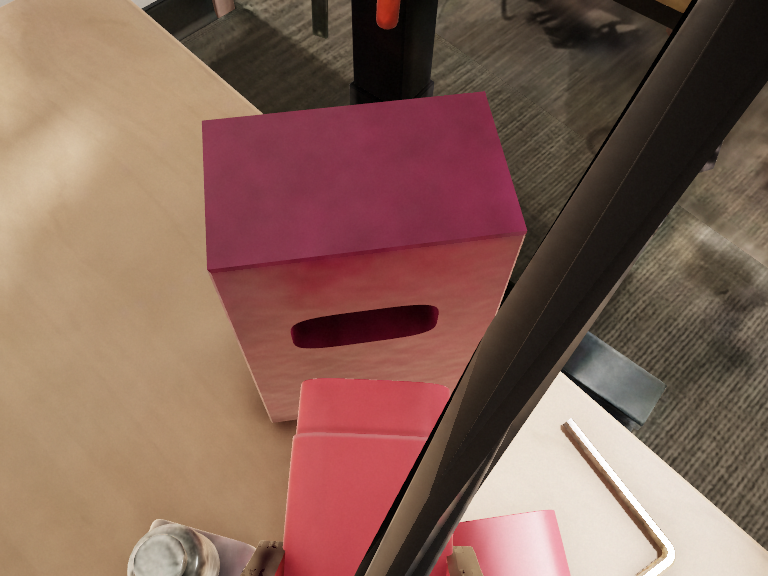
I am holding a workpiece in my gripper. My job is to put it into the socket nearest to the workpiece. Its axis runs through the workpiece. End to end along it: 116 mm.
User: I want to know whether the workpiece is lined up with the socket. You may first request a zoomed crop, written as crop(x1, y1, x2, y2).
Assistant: crop(210, 216, 570, 576)
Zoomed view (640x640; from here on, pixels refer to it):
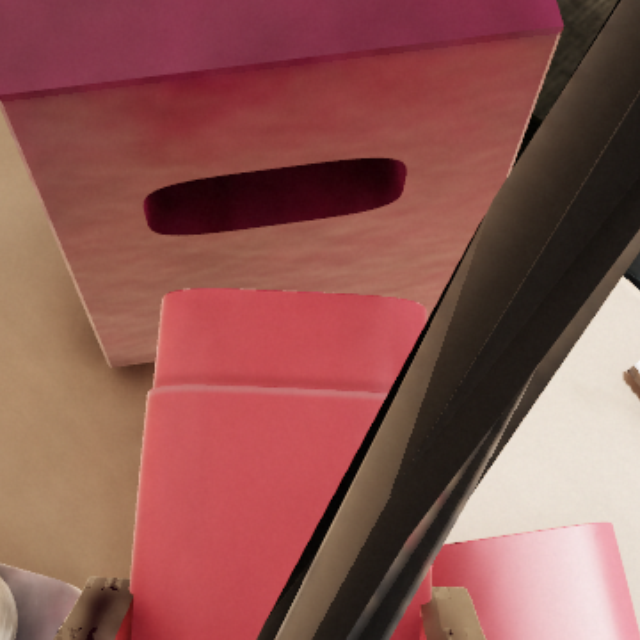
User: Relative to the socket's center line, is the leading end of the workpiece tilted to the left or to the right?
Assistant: right
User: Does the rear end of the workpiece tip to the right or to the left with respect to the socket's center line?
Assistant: left
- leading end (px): [294, 312]
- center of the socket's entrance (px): [276, 198]
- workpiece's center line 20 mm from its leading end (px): [287, 442]
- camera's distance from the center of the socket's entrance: 19.6 cm
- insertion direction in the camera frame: [-0.15, -0.87, 0.47]
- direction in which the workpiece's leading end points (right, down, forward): [0.04, -0.88, 0.47]
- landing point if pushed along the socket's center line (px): [276, 197]
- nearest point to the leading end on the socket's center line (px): [294, 312]
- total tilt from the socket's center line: 11.2 degrees
